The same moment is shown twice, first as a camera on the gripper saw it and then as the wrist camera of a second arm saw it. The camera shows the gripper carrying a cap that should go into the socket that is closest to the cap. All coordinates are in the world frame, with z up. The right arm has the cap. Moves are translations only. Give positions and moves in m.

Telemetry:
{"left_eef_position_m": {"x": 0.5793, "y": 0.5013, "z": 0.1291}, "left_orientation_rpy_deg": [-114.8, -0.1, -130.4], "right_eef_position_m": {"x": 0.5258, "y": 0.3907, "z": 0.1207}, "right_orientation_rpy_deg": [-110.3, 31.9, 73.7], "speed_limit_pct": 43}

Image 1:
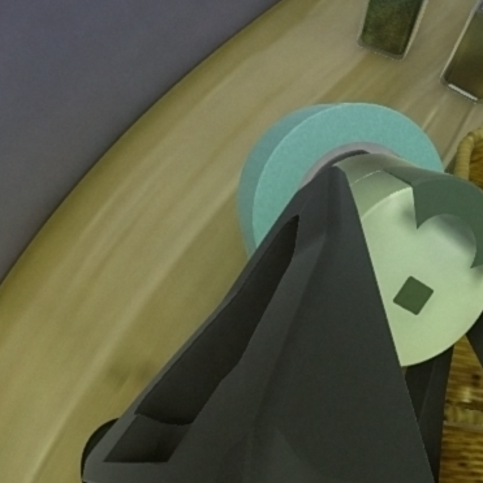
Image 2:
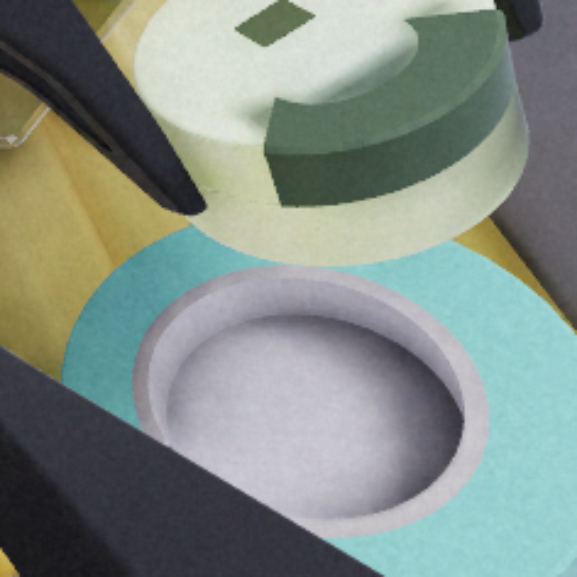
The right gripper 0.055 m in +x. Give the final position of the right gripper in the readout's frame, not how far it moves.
{"x": 0.5808, "y": 0.3907, "z": 0.1207}
